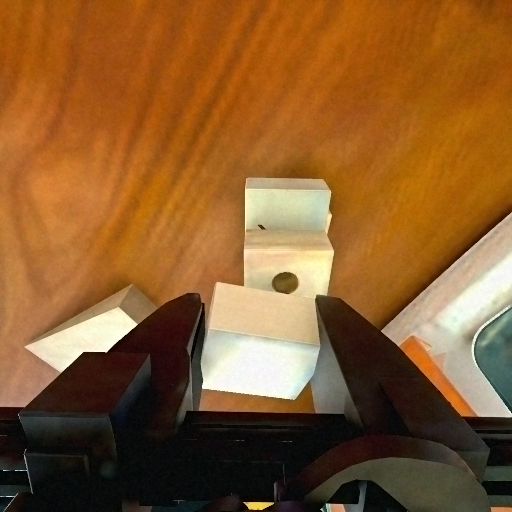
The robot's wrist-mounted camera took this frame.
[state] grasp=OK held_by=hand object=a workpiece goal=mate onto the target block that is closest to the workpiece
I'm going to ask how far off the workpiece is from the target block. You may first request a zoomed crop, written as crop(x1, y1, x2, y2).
crop(140, 180, 400, 440)
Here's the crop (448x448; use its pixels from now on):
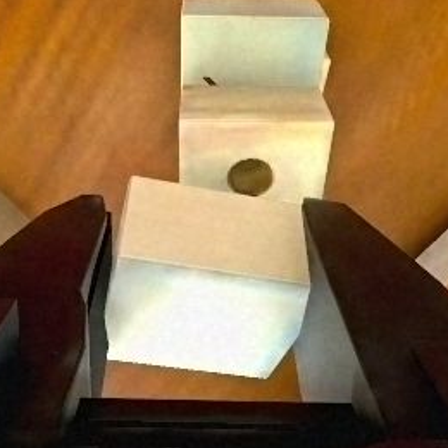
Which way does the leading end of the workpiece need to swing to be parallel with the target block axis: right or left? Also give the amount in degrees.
Left, 1°
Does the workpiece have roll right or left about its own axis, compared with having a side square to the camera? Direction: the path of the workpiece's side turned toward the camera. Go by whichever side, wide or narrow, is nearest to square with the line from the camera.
Right
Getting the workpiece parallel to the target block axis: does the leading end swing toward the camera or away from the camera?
Away
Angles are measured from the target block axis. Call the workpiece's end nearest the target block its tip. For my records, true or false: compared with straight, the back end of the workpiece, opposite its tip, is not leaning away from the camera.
False
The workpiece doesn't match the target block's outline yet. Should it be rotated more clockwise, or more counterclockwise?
It should be rotated more counterclockwise.
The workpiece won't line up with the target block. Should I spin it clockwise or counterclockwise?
Spin it 13° counterclockwise.
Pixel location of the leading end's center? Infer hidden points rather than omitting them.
(204, 245)
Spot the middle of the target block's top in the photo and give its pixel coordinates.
(252, 181)
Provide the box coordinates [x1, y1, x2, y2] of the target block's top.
[177, 119, 336, 235]
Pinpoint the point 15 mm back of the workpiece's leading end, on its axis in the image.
(203, 324)
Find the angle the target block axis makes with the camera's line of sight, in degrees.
37°
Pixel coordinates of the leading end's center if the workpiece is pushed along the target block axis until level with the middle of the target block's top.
(204, 183)
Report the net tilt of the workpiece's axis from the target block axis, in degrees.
10°
